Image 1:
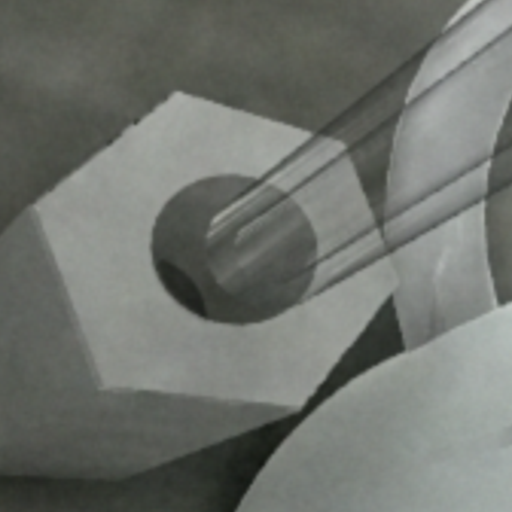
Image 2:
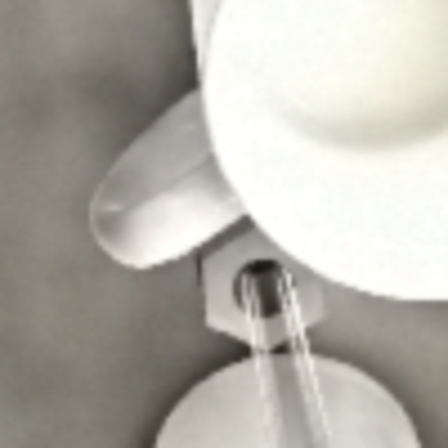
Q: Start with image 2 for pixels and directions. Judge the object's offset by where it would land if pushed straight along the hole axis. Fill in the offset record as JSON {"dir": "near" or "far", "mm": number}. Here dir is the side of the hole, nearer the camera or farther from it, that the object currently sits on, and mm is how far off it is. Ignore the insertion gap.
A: {"dir": "near", "mm": 1.8}
